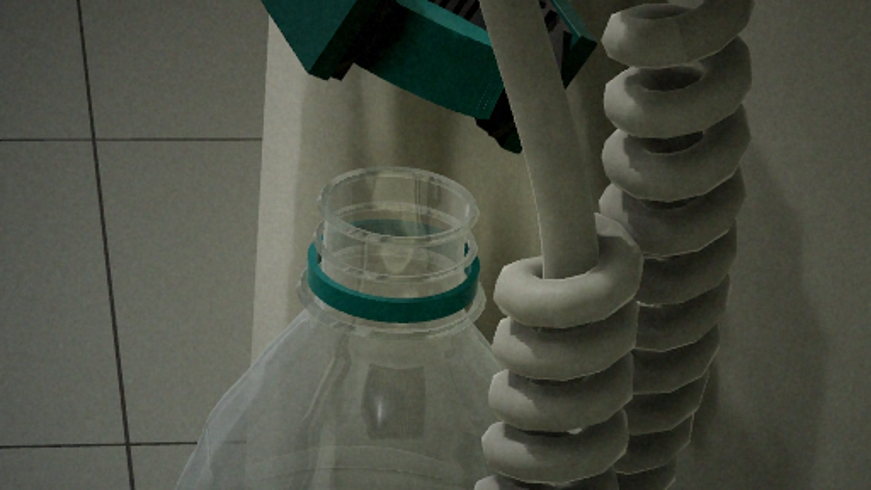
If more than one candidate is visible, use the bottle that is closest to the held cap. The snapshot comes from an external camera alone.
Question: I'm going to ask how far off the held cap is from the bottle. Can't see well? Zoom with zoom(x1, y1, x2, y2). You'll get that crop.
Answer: zoom(220, 0, 620, 400)
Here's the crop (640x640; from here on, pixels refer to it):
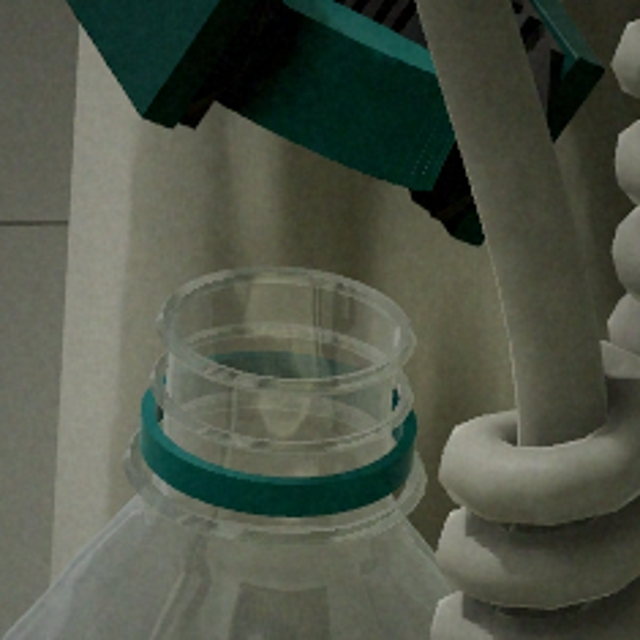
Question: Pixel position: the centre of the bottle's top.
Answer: [286, 322]
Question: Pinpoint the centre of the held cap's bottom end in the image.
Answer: [295, 123]
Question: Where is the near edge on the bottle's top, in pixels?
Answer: [282, 383]
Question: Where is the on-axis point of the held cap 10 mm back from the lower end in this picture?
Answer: [336, 37]
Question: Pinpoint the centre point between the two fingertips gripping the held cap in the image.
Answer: [375, 88]
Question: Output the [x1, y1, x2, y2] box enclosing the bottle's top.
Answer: [157, 264, 416, 383]
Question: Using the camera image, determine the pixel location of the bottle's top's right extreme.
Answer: [417, 332]
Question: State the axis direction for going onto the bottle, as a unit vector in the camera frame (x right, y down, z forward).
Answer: [-0.08, 0.88, 0.47]
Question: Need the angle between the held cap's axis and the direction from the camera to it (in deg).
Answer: 83.3
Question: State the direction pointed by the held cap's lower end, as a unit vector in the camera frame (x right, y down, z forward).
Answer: [-0.43, 0.88, 0.17]
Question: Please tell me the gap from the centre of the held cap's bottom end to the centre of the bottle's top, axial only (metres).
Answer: 0.022
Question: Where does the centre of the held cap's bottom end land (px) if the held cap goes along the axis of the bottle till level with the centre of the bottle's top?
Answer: [280, 308]
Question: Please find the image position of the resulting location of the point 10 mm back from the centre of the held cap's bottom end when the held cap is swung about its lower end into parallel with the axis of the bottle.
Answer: [302, 35]
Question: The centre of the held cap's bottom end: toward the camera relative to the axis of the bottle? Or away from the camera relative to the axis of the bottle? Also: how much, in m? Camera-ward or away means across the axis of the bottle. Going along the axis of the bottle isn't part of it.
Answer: 0.003 m away
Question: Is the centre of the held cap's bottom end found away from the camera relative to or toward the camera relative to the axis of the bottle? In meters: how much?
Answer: 0.003 m away
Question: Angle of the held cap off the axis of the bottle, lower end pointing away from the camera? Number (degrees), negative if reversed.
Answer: -17.4
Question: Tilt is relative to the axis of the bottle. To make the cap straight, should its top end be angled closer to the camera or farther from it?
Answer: It should be angled closer to the camera.
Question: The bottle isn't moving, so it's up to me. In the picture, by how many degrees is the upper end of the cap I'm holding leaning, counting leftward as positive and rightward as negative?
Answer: -21.1°
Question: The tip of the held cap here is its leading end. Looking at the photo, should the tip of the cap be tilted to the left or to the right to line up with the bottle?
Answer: To the right.
